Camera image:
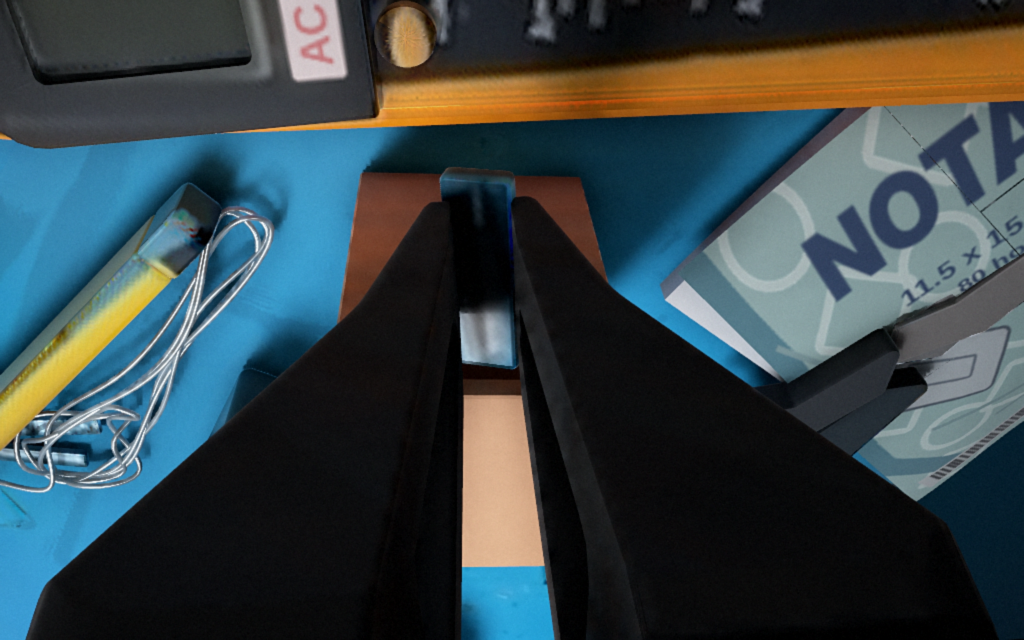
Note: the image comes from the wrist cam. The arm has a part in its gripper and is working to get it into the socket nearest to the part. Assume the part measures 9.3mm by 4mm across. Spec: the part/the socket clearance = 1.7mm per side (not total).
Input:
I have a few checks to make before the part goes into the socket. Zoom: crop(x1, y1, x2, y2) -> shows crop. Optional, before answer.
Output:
crop(320, 90, 690, 460)
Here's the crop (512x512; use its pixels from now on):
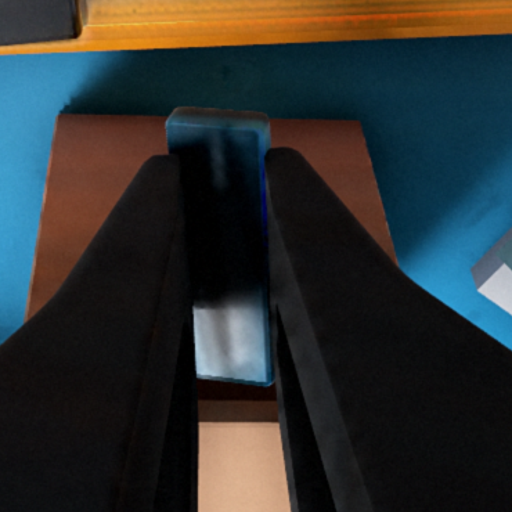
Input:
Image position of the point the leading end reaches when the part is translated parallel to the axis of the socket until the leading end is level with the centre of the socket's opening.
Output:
(233,396)
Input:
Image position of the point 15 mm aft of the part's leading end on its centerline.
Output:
(226,249)
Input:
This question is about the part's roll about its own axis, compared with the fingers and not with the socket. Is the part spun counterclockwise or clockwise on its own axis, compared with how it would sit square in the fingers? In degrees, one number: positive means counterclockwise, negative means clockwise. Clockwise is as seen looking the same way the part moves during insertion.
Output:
-18
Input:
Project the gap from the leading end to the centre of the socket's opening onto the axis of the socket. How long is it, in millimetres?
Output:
2.9 mm
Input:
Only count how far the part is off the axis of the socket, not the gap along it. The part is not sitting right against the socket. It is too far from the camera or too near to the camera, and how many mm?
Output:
Too near to the camera, by 3.0 mm.
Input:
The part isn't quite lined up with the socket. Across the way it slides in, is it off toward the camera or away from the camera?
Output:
toward
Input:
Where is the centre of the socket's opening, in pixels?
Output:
(237,378)
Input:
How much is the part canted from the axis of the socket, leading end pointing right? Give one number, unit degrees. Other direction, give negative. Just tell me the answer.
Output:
+5
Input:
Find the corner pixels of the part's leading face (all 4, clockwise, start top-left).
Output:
(197,357), (283,368), (273,391), (185,380)
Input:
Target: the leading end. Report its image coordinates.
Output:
(234,374)
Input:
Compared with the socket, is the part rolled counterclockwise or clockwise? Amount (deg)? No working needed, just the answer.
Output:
18° clockwise
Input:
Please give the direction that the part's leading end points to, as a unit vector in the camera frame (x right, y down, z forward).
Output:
[0.04, 0.82, 0.57]
